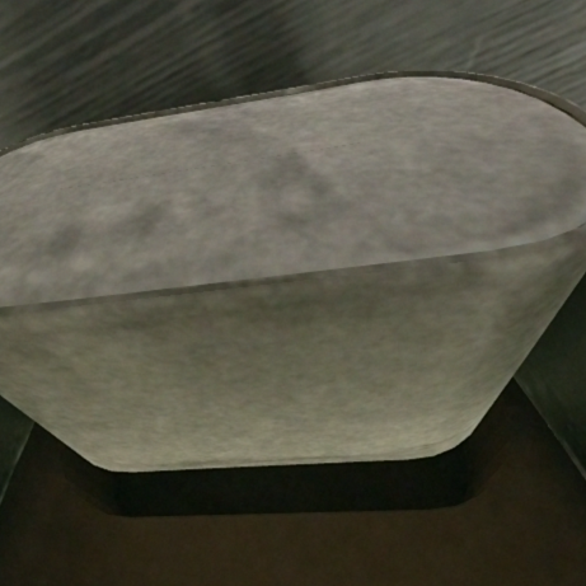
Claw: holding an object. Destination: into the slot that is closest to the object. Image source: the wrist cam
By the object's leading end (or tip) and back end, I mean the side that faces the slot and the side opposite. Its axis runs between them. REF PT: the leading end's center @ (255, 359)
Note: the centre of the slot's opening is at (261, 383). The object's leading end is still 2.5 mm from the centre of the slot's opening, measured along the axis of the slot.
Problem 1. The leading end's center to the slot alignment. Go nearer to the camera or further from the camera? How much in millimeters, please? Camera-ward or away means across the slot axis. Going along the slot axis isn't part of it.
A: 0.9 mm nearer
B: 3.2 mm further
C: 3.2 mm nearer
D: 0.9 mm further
C
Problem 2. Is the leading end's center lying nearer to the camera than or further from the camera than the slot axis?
further
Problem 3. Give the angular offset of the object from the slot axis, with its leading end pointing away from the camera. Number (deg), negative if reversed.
+0.4
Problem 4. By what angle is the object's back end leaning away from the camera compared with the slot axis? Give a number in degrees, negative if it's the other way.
-0.4
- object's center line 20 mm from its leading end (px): (238, 293)
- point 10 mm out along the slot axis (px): (254, 355)
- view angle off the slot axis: 24.0°
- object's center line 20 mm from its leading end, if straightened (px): (239, 292)
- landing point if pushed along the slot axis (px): (257, 366)
